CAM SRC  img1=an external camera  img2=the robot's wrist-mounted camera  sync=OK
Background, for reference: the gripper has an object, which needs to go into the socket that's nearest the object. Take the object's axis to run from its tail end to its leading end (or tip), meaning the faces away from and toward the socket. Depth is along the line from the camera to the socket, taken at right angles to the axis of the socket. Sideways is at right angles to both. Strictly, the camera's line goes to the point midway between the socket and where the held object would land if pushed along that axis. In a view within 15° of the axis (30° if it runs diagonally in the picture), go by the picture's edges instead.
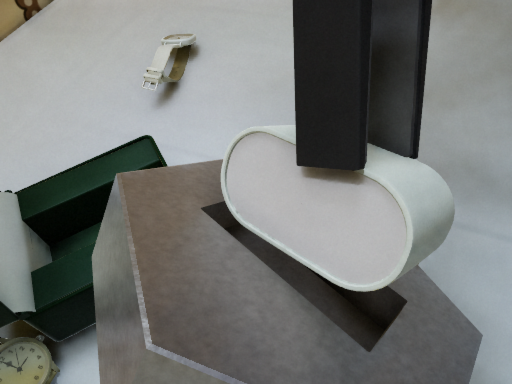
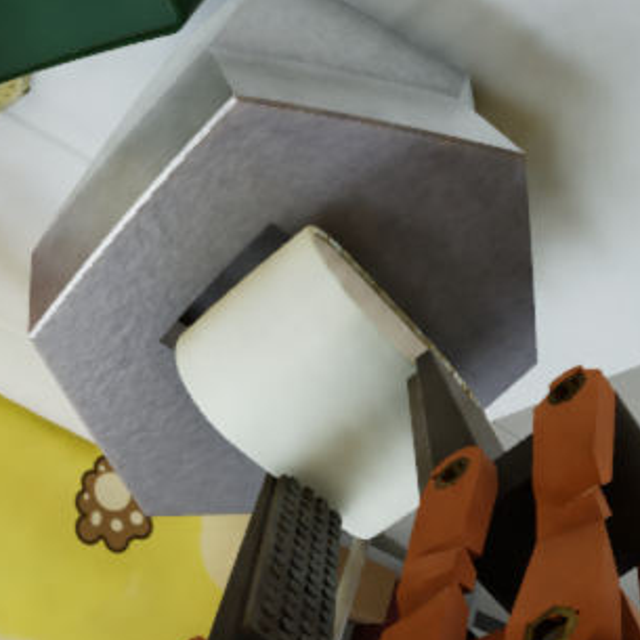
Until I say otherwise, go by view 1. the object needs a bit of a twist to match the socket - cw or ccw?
ccw

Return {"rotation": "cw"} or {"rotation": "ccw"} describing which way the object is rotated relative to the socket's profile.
{"rotation": "cw"}

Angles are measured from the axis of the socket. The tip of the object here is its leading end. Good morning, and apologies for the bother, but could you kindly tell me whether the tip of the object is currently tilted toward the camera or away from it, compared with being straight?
Toward

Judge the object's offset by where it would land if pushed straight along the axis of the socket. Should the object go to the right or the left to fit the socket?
It should go to the left.

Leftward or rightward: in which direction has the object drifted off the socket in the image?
Rightward

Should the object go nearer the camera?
Yes

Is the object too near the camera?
No

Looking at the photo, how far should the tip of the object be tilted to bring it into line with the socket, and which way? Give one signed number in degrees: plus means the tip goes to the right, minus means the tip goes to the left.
-11°

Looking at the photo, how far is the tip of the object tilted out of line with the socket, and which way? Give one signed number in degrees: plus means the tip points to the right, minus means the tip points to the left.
11°
